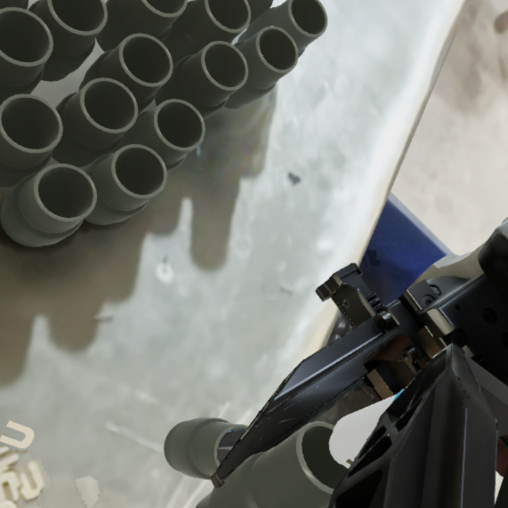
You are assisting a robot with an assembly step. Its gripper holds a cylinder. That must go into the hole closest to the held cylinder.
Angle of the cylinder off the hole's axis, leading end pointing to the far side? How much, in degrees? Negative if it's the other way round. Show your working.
If it were straight, the cylinder would be seen about 50° from end-on
It's seen about 35° from end-on
Its back end leans 50 - 35 = 15° to the near side, so its leading end points to the far side
Final answer: 15
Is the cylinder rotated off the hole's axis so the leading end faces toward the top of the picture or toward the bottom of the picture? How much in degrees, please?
Up, 9 degrees
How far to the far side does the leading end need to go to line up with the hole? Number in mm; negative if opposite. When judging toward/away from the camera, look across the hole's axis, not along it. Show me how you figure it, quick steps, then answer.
Leading end at (345, 446), hole at (330, 456)
Gap along the axis ≈ 4.4 mm
Pushed straight in, it lands at (334, 454)
Its miss has a component of 4.5 px to the far side
Scale that way ≈ 2.56 px/mm
Offset = 4.5 / 2.56 = 1.8 mm
Final answer: -1.8
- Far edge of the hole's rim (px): (349, 442)
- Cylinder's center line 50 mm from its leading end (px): (473, 399)
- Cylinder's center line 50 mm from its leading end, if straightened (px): (483, 346)
